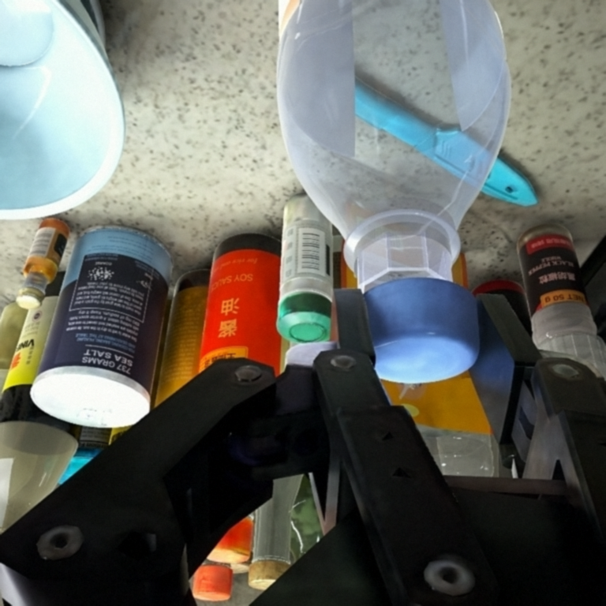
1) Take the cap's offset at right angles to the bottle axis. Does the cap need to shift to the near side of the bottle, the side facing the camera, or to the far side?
far
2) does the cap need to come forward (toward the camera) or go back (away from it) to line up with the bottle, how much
back, 2.0 mm
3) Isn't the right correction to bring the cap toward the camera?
No
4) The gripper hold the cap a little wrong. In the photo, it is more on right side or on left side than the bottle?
Right side
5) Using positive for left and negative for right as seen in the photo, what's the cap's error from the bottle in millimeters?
-2.3 mm
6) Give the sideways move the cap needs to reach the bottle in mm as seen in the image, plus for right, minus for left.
-2.3 mm
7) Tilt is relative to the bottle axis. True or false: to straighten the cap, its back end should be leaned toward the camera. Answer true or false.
true
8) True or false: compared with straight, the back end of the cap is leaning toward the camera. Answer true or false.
false
